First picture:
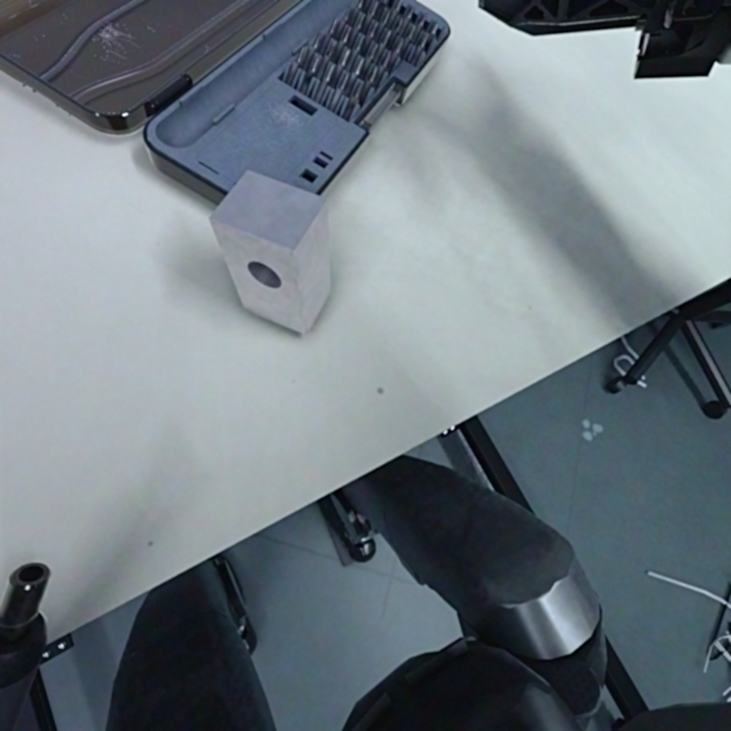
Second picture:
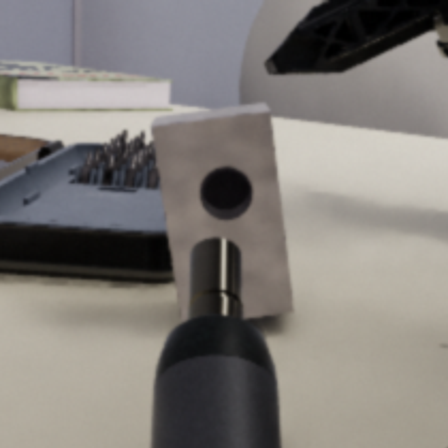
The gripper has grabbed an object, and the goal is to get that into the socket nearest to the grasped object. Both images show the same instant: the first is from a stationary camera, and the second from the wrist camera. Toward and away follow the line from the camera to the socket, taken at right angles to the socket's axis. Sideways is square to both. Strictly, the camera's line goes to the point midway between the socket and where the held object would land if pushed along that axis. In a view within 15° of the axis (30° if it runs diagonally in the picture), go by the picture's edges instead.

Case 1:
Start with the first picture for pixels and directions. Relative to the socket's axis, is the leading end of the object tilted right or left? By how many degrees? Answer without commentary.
Left, 11 degrees
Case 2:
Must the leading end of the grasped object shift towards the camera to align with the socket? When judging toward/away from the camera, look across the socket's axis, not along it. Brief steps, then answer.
Leading end at (31, 573), socket at (264, 275)
Gap along the axis ≈ 101.8 mm
Pushed straight in, it lands at (253, 256)
Its miss has a component of 8.9 px towards the camera
Scale that way ≈ 1.39 px/mm
Offset = 8.9 / 1.39 = 6.4 mm
So: No
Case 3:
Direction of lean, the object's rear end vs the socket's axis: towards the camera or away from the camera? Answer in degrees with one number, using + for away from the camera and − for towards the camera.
+32
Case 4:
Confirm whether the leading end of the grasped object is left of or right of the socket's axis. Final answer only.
Left
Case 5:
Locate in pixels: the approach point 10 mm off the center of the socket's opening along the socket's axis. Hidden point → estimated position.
(250, 296)
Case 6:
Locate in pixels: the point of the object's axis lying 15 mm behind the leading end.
(13, 624)
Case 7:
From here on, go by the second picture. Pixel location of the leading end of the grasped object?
(215, 253)
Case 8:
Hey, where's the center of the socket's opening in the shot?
(226, 193)
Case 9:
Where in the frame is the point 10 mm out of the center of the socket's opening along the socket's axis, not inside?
(227, 200)
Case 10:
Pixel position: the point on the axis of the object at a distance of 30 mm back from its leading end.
(215, 426)
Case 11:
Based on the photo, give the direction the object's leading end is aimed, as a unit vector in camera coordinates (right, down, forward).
[-0.04, -0.77, 0.64]
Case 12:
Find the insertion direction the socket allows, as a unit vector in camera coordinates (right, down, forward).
[-0.06, -0.28, 0.96]
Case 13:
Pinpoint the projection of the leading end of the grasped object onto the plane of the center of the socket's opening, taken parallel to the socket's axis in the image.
(212, 160)
